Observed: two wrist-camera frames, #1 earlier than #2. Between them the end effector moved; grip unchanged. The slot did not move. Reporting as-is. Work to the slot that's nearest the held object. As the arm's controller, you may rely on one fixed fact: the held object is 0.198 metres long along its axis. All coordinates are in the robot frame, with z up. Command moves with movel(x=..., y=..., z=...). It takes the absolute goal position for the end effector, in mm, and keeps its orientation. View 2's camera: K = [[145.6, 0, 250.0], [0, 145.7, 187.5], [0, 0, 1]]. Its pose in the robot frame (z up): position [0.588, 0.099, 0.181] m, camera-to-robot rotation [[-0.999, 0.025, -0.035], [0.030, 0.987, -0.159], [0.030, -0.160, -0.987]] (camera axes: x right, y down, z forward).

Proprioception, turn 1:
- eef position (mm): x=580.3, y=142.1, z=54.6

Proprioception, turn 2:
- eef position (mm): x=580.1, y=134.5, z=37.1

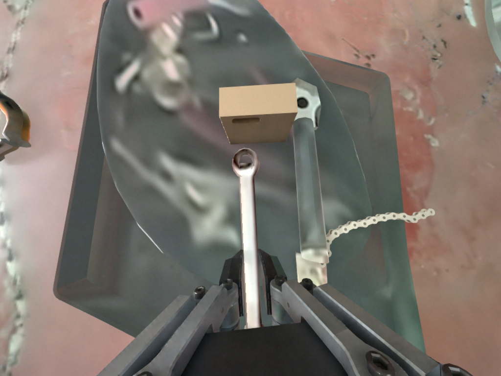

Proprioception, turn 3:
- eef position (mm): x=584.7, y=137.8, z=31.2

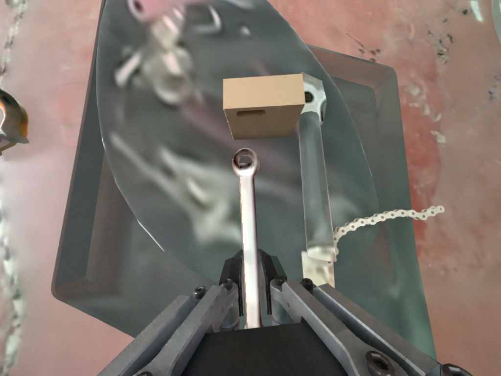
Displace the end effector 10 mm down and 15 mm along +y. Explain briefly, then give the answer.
Now at x=584.7, y=137.8, z=31.2
Move by x=0.0, y=15.0, z=-10.0
x: 584.7 + 0.0 = 584.7
y: 137.8 + 15.0 = 152.8
z: 31.2 - 10.0 = 21.2
=> movel(x=584.7, y=152.8, z=21.2)
